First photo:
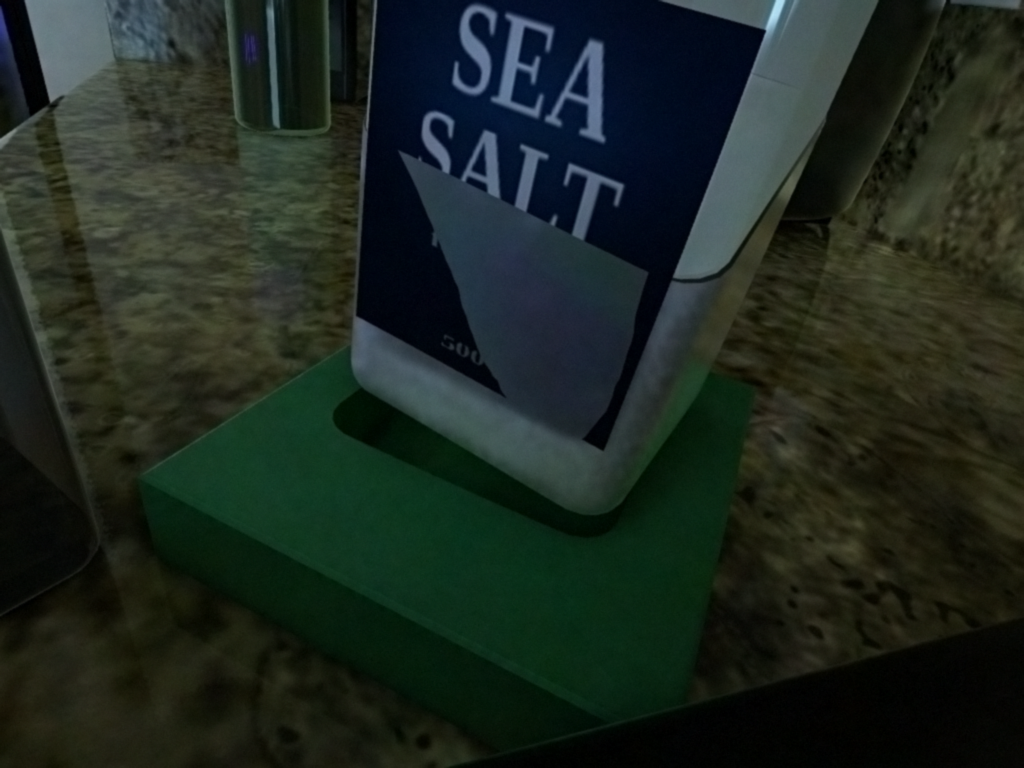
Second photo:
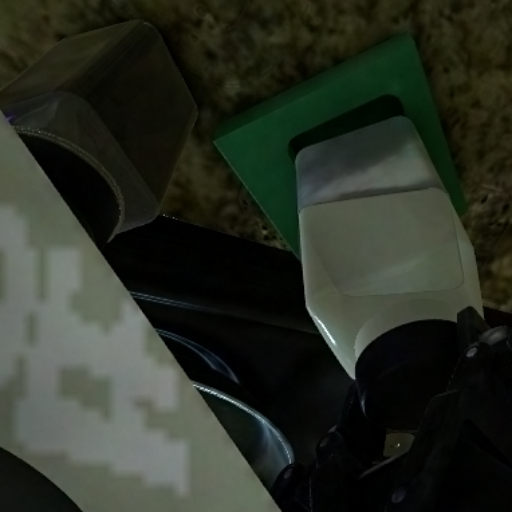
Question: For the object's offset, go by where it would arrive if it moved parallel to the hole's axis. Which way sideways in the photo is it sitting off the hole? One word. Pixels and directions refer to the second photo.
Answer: right

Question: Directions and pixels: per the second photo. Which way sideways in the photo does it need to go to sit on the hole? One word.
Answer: left

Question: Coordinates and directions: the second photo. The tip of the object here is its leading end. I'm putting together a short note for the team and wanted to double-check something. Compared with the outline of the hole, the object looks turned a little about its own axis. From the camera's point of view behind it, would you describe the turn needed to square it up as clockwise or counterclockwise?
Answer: Counterclockwise

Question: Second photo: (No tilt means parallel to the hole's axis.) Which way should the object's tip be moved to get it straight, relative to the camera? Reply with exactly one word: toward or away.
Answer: away

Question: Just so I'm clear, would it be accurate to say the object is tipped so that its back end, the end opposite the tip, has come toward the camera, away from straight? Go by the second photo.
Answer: No

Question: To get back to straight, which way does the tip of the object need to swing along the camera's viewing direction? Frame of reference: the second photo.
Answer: Away from the camera

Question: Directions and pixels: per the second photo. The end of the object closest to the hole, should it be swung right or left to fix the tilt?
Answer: It should be swung right.

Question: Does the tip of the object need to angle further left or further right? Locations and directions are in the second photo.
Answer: Further right

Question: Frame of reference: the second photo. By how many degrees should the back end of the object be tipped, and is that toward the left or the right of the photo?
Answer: 2°, toward the left.

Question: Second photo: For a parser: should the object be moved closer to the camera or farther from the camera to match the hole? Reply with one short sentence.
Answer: It should be moved closer to the camera.
